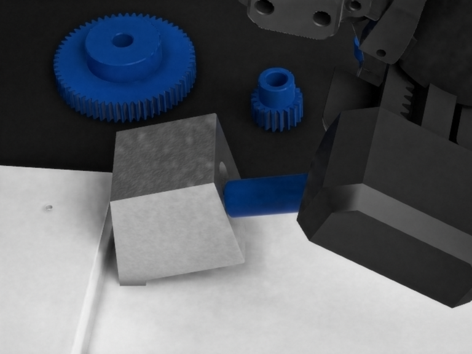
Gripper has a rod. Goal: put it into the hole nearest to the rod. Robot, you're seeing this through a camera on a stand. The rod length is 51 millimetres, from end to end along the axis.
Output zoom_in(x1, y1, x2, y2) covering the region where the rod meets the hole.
zoom_in(170, 130, 300, 260)
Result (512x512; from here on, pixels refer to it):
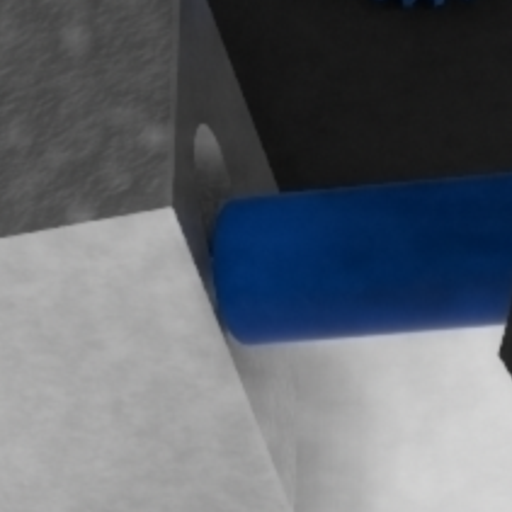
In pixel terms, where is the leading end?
[235, 272]
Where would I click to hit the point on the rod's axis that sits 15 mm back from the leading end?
[380, 260]
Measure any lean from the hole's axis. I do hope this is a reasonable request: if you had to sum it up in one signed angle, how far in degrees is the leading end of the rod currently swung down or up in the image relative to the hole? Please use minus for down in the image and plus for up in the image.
+4.9°
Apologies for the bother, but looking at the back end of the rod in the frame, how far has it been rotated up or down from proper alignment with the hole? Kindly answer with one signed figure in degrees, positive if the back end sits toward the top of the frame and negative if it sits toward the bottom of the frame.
-4.9°
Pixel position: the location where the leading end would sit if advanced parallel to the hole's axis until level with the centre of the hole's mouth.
[219, 275]
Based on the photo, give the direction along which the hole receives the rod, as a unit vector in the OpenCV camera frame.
[-0.96, 0.18, 0.20]
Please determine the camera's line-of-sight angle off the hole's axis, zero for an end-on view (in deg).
78.3 degrees
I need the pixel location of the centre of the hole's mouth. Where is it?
[218, 211]
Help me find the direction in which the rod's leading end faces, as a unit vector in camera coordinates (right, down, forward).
[-0.92, 0.08, 0.38]
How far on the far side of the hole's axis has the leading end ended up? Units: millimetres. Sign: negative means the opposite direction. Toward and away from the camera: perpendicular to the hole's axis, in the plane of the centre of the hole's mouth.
-5.1
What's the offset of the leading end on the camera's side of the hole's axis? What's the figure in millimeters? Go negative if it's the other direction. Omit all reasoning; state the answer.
5.1
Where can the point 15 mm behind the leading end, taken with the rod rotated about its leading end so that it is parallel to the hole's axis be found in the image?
[386, 245]
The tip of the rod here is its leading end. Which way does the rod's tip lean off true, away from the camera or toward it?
Away
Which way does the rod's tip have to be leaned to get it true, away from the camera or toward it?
Toward
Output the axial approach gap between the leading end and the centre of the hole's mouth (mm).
1.6 mm
